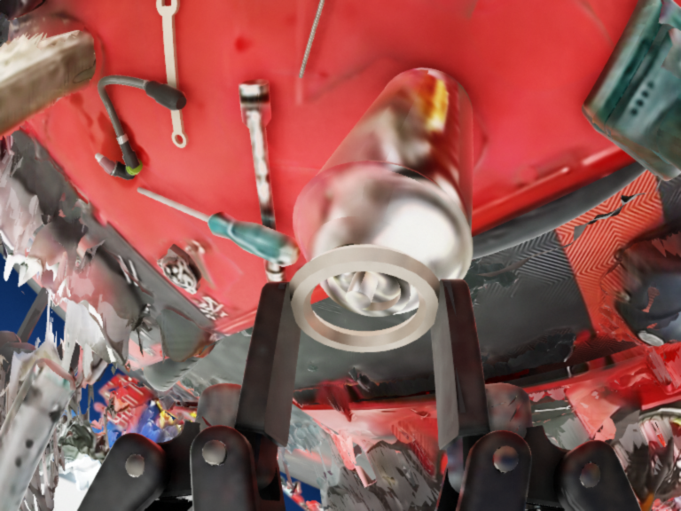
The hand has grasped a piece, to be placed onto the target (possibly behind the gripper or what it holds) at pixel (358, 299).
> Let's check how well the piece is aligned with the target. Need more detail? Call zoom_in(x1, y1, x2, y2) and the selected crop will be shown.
zoom_in(250, 150, 510, 410)
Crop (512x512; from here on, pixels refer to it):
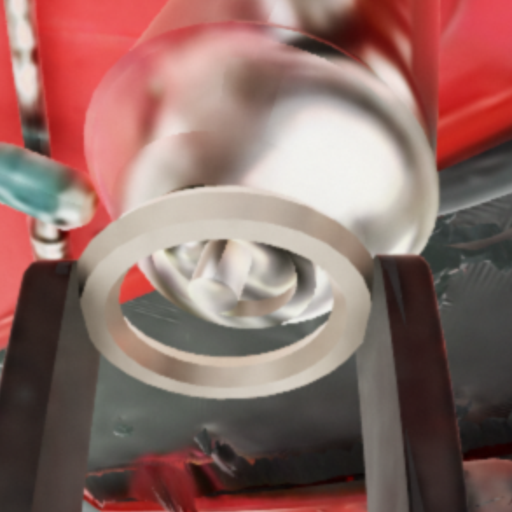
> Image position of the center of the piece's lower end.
(226, 291)
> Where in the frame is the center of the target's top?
(212, 295)
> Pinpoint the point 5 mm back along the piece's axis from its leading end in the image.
(225, 320)
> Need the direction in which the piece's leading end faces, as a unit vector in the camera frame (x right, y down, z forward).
[0.06, -0.68, 0.73]
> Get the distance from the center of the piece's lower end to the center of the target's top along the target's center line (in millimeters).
6.4
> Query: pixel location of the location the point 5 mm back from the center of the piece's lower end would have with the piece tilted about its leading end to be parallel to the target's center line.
(216, 319)
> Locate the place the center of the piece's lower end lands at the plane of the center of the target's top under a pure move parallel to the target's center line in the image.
(238, 258)
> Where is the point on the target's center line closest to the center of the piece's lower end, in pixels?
(200, 327)
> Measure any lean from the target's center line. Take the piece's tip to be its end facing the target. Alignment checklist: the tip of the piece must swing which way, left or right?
right
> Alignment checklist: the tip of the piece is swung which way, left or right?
left
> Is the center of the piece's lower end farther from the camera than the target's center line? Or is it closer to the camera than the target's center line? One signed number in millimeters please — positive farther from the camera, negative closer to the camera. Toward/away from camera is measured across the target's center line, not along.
-10.3
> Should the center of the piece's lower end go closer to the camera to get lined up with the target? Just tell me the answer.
No
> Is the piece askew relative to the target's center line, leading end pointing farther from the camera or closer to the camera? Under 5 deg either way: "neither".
neither
